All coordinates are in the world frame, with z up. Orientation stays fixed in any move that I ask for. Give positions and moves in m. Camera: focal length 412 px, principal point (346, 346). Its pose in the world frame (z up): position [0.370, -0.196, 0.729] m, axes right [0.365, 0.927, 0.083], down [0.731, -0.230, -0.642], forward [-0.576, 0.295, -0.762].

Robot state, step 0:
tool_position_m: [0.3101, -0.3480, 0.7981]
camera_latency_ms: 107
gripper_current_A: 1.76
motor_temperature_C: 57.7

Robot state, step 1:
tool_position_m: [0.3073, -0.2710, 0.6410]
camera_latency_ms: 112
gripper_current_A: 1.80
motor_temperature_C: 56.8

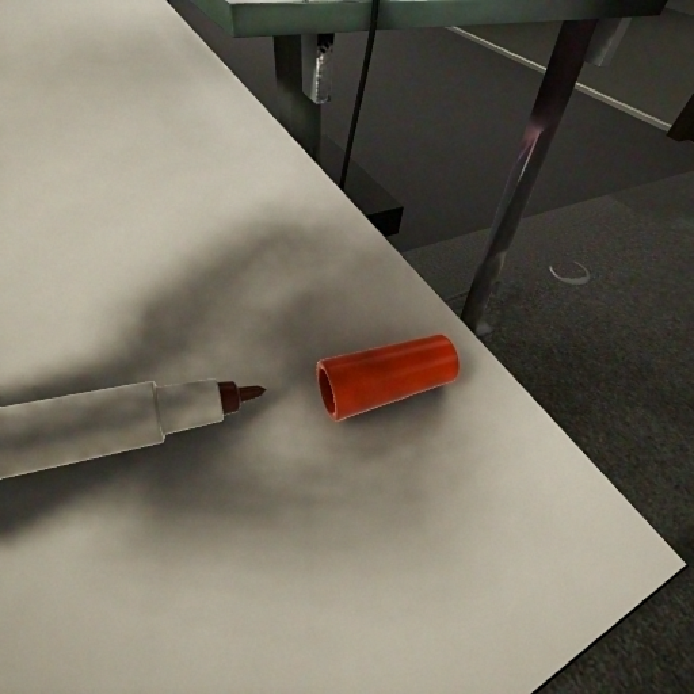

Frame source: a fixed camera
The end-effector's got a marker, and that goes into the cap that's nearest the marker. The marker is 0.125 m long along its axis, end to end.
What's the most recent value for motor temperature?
56.8 C
